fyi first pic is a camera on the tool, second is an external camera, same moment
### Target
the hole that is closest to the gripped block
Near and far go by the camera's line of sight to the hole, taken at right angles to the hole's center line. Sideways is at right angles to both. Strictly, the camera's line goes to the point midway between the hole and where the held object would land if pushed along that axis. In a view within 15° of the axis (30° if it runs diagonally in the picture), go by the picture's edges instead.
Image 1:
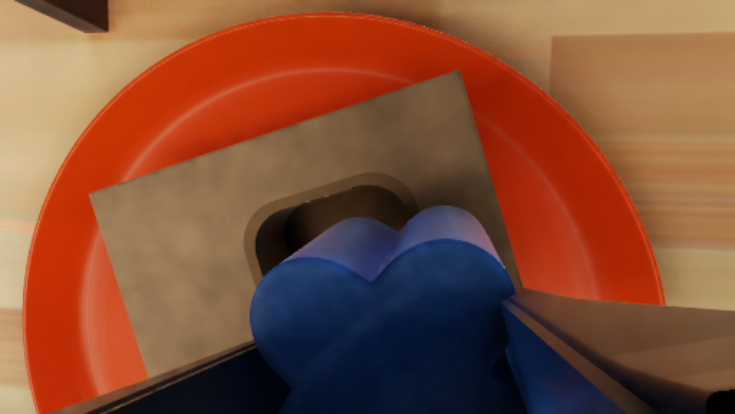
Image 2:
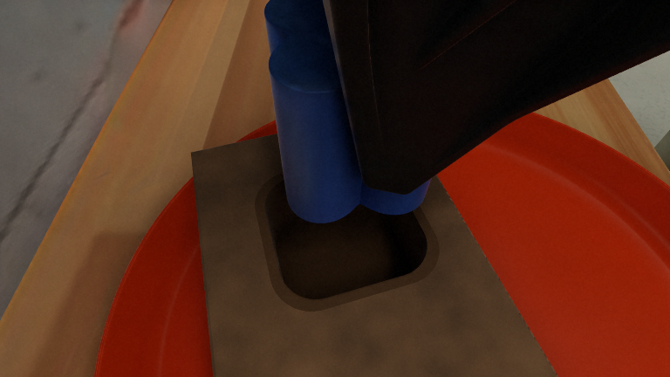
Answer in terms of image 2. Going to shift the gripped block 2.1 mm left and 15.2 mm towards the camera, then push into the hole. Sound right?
No. Twist the gripped block 9 deg counterclockwise, as seen from its tail end. Then make that move, and guide it straight in.

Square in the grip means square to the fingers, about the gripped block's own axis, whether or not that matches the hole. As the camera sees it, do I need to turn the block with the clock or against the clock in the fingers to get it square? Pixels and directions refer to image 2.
against

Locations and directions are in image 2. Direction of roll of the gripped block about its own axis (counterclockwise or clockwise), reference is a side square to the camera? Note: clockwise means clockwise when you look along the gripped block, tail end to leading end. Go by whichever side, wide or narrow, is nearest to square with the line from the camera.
counterclockwise
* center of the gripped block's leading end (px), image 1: [407, 294]
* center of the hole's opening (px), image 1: [342, 275]
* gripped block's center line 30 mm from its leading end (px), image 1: [393, 352]
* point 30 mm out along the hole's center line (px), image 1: [307, 315]
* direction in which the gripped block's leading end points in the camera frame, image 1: [0.15, -0.11, 0.98]
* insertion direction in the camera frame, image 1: [0.15, -0.08, 0.99]
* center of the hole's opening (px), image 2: [342, 221]
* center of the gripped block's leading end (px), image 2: [350, 164]
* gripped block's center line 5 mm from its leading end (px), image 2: [351, 151]
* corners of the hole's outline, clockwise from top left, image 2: [259, 185], [384, 155], [440, 264], [288, 309]
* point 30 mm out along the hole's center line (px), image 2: [342, 138]
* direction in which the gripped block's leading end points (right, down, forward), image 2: [-0.01, 0.61, 0.79]
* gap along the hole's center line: 5.4 mm
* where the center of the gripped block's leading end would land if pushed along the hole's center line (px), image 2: [350, 176]
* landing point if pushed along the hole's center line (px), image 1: [408, 288]
